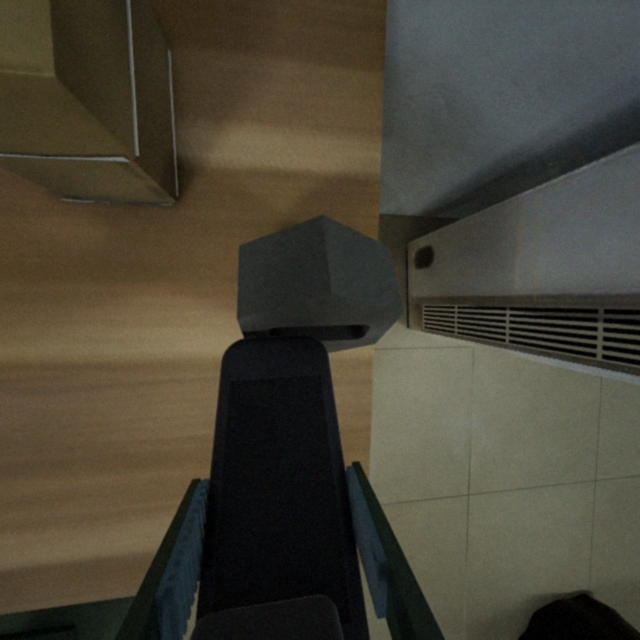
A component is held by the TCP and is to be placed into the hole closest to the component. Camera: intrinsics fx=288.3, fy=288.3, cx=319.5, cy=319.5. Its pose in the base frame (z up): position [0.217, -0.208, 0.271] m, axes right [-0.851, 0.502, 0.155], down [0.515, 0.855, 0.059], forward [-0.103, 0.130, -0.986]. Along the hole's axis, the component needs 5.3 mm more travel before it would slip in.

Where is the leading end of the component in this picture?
x=276, y=342
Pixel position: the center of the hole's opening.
x=318, y=334
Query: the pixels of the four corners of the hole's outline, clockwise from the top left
x=265, y=327, x=373, y=324, x=361, y=339, x=267, y=343
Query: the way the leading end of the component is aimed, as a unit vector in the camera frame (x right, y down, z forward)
[-0.11, -0.81, 0.58]
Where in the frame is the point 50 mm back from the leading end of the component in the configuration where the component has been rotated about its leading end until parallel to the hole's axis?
x=278, y=426
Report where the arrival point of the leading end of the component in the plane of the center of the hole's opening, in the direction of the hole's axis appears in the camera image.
x=275, y=334
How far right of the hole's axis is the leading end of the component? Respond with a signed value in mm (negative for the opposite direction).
-27.2
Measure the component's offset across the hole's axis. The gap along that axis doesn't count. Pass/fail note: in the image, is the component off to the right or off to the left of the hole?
Off to the left
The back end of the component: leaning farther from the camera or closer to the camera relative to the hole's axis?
Closer
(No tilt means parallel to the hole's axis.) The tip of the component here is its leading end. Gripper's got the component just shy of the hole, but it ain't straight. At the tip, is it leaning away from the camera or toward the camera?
Away
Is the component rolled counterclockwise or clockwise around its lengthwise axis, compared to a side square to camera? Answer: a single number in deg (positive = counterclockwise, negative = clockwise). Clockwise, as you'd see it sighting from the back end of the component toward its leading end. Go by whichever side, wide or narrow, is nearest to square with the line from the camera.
2
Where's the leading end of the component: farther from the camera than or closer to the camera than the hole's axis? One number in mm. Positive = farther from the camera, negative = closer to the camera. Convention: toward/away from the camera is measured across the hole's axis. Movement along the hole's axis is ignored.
-3.9
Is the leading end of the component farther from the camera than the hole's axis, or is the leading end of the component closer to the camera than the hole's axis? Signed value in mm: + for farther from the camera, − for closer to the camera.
-3.9
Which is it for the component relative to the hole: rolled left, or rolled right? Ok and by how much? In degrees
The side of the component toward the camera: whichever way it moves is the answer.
Left, 1°
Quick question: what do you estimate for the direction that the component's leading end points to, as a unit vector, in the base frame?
[-0.38, -0.67, -0.64]
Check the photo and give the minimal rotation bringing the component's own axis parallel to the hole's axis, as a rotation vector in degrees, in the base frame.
[-12, 7, 0]
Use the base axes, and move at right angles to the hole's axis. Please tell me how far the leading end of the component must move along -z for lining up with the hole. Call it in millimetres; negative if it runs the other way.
1.6
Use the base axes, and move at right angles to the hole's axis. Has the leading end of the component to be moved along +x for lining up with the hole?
No
